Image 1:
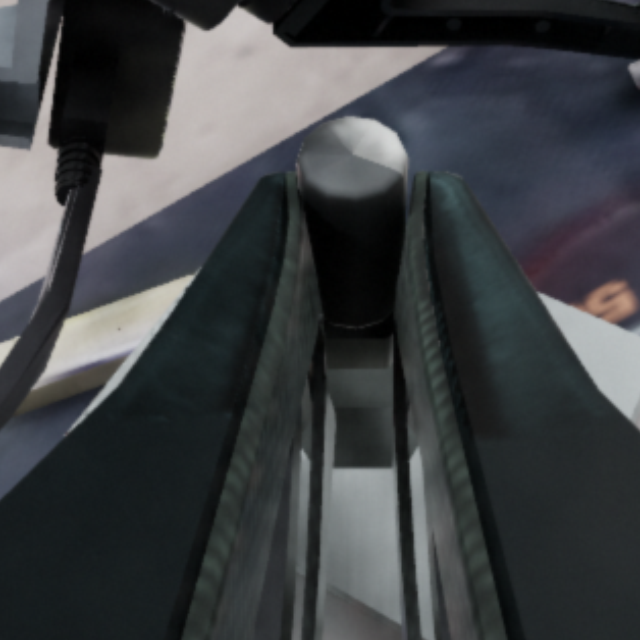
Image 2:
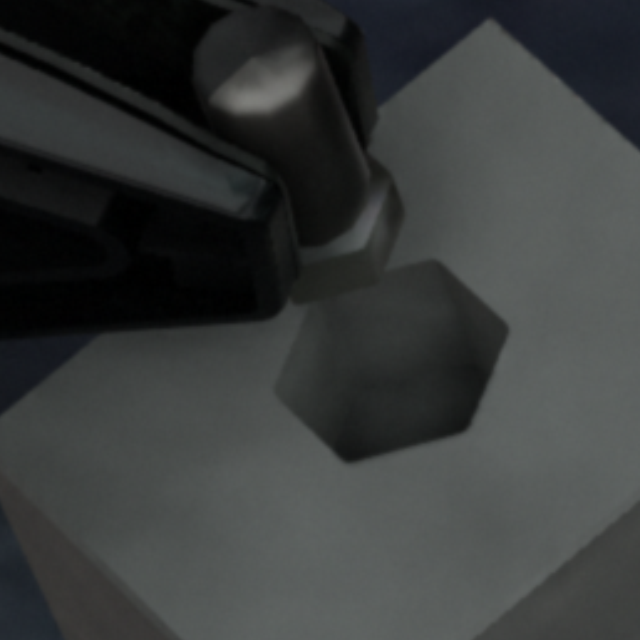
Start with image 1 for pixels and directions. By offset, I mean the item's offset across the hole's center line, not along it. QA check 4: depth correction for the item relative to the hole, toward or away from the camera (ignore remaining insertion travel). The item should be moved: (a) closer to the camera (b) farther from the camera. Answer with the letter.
b
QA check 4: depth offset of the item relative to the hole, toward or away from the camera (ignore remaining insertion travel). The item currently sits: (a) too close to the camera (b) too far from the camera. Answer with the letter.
a
